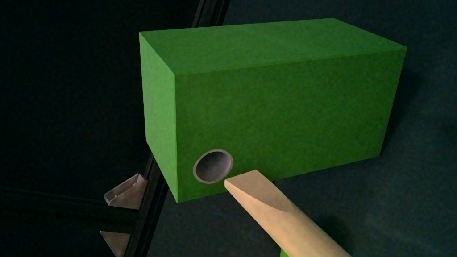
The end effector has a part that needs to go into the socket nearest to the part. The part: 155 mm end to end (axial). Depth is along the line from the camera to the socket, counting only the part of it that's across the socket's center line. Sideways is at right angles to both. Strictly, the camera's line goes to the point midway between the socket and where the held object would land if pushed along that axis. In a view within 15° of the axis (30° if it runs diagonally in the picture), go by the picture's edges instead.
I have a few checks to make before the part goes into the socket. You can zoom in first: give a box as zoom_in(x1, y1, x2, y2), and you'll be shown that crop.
zoom_in(160, 67, 350, 257)
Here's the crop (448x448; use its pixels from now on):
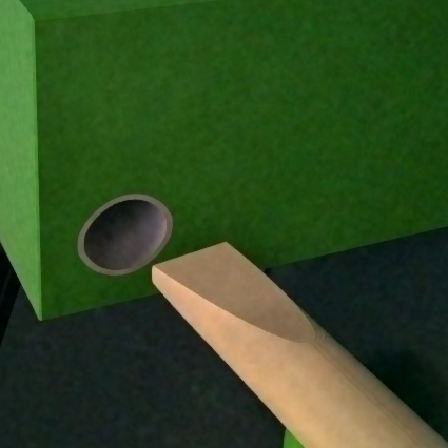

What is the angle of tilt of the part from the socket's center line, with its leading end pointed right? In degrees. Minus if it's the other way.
-6

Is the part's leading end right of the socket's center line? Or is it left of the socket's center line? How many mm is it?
Right, 5.5 mm

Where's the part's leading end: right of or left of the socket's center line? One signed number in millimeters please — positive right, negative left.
5.5

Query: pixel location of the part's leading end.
(188, 260)

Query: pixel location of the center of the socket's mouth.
(125, 235)

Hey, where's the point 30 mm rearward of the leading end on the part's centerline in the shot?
(308, 380)

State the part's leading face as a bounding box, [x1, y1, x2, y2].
[150, 238, 225, 282]

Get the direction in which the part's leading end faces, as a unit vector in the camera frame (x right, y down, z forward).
[-0.49, -0.42, 0.76]

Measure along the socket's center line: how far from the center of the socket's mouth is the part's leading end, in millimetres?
13.3 mm

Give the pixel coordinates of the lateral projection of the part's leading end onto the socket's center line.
(158, 281)

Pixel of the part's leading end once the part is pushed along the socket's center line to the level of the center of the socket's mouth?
(153, 215)

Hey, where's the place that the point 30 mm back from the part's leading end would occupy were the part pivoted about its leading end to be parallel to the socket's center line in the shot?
(287, 390)
